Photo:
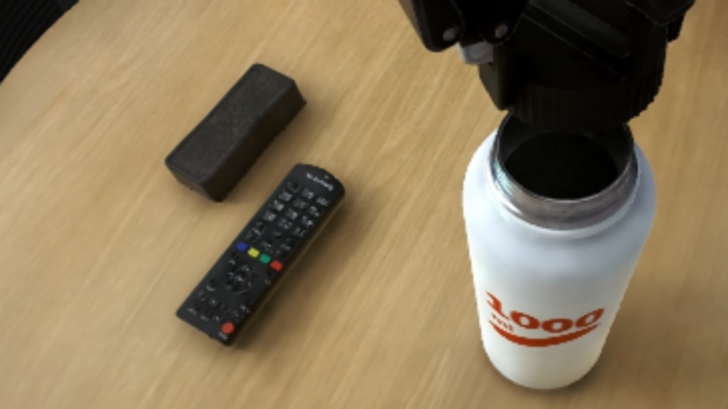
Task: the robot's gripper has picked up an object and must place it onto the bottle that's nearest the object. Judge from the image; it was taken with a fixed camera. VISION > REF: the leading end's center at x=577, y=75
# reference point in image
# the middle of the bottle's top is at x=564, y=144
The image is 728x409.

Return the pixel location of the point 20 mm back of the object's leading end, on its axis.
x=577, y=34

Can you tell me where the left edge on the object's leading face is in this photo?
x=495, y=75

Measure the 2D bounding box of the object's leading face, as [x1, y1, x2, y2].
[495, 23, 662, 135]

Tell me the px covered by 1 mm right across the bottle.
2.4

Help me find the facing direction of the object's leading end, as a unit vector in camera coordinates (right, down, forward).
[0.12, 0.53, 0.84]

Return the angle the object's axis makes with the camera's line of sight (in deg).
50

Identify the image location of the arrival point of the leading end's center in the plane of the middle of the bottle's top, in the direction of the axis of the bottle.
x=575, y=93

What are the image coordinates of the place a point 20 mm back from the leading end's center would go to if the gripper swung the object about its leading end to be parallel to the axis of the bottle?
x=581, y=39

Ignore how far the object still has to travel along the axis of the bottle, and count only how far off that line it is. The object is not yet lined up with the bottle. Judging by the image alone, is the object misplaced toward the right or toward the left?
Toward the right

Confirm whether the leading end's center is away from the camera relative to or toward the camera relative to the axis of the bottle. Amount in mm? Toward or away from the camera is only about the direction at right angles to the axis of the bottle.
27 mm away

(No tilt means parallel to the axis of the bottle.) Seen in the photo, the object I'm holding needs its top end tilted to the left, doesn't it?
No

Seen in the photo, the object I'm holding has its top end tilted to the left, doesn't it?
Yes

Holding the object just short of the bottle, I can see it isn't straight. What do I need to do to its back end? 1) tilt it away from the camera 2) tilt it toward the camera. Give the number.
2
